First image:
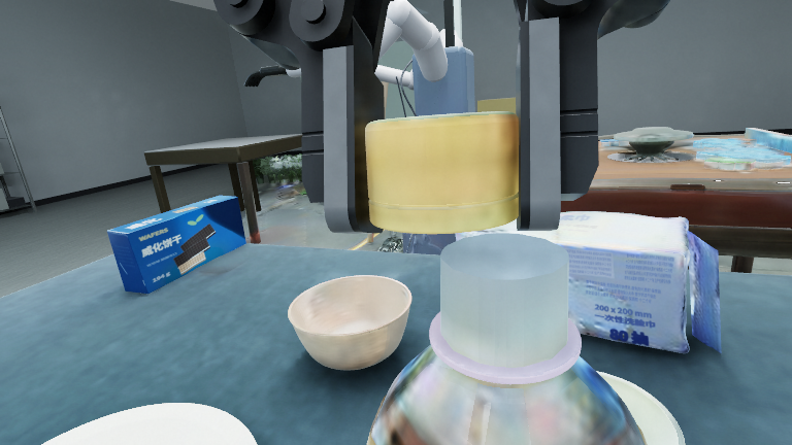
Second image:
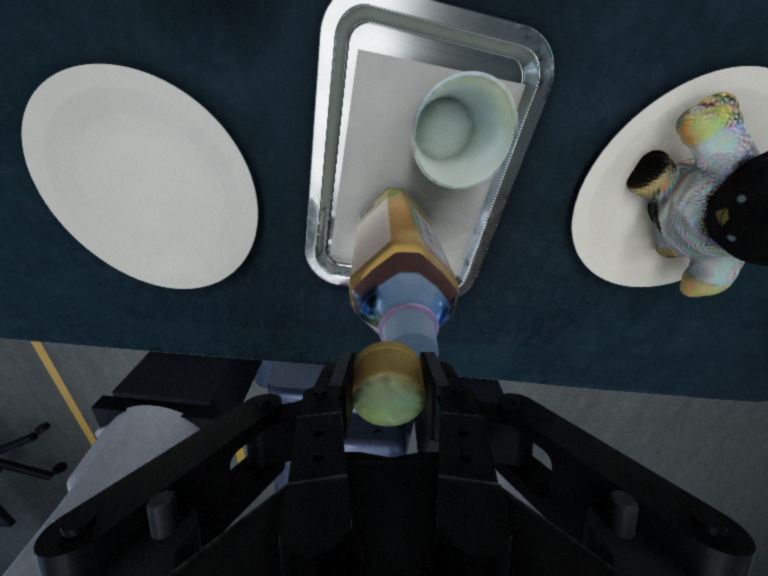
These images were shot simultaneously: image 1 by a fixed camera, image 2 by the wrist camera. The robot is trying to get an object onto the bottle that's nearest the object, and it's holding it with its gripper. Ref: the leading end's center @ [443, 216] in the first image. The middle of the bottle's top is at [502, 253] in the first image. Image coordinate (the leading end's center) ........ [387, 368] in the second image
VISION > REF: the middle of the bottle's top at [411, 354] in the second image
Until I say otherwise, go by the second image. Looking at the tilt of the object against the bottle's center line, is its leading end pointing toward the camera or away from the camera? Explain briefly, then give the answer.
Leading end at [387, 368]
20 mm back along its center line: [388, 399]
If it were straight, that would be at [388, 402]
The difference has a component of 2.5 px toward the camera
At about 1.61 px/mm, that's 2.5 / 1.61 = 1.6 mm
Its back end leans asin(1.6 / 20) = 5° that way, so its leading end points away from the camera
Answer: away
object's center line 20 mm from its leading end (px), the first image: [439, 122]
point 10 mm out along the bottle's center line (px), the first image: [502, 209]
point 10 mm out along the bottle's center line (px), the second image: [413, 368]
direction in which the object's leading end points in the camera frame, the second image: [-0.01, -0.44, 0.90]
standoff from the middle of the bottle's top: 8.9 mm
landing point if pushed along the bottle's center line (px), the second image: [387, 355]
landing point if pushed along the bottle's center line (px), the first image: [444, 253]

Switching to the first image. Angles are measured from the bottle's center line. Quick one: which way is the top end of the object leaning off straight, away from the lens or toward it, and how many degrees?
Away from the lens, 4°

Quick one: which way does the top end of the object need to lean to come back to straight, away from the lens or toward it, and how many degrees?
Toward the lens, 4°

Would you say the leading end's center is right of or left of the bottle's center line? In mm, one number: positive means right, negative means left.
-12.6

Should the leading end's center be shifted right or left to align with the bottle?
right
